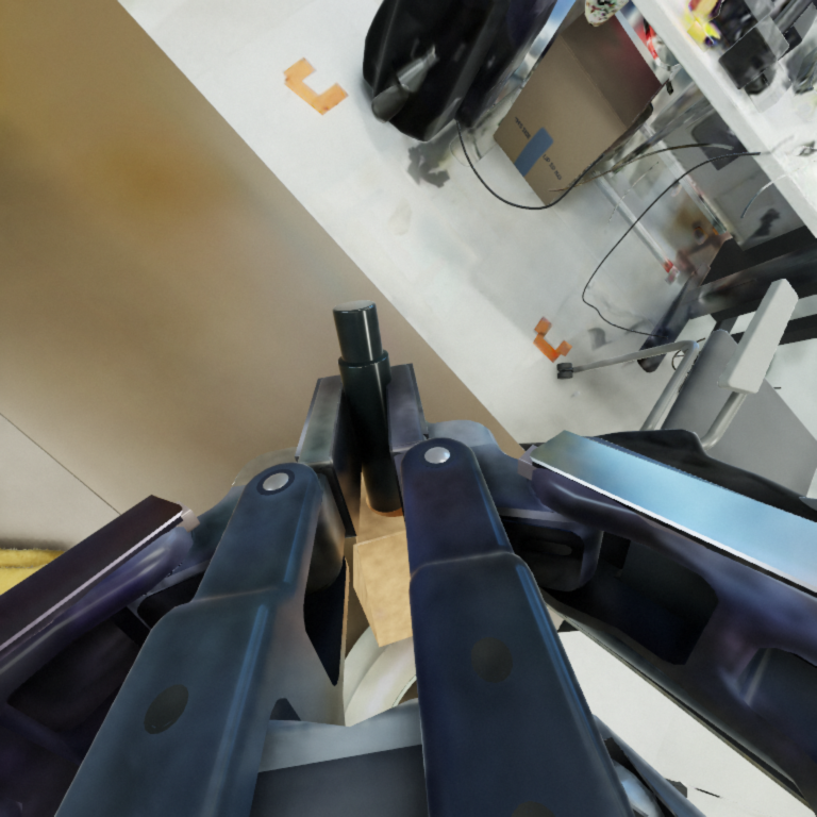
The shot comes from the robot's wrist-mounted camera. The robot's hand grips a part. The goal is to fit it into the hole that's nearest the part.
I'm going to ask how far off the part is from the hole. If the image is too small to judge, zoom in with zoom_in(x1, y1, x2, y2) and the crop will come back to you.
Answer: zoom_in(300, 370, 500, 570)
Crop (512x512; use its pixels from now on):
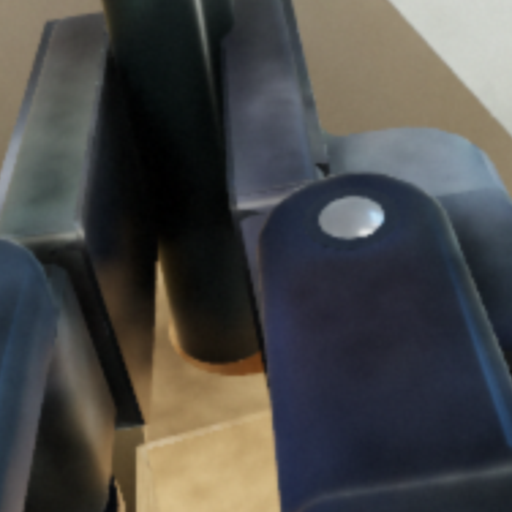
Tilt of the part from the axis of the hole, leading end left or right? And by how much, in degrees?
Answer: Right, 1.7°
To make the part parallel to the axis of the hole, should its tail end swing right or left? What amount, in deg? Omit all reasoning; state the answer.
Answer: Right, 1.7°
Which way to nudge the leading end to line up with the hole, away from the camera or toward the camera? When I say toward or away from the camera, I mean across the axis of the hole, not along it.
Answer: Away
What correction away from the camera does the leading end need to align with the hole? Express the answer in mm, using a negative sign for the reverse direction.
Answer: +1.9
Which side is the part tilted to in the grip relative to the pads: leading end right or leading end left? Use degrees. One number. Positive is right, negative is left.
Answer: -1.8
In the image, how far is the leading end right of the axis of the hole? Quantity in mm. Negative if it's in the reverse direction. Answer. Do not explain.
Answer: -2.1
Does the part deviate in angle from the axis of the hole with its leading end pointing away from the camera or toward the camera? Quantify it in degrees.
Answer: Away, 0.7°
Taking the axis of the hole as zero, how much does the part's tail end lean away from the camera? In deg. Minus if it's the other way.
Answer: -0.7
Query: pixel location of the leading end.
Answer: x=227, y=327
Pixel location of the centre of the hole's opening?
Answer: x=244, y=318
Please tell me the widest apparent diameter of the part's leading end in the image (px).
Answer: 104 px
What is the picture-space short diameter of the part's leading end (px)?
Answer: 72 px
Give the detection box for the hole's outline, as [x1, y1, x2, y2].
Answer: [168, 269, 320, 375]
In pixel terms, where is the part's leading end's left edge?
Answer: x=175, y=336
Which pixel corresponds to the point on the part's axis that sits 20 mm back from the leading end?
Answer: x=201, y=184
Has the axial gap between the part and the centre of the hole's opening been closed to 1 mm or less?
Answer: Yes
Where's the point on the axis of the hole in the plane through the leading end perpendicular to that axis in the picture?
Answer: x=244, y=313
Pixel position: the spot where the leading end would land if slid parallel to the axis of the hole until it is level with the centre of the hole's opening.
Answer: x=228, y=332
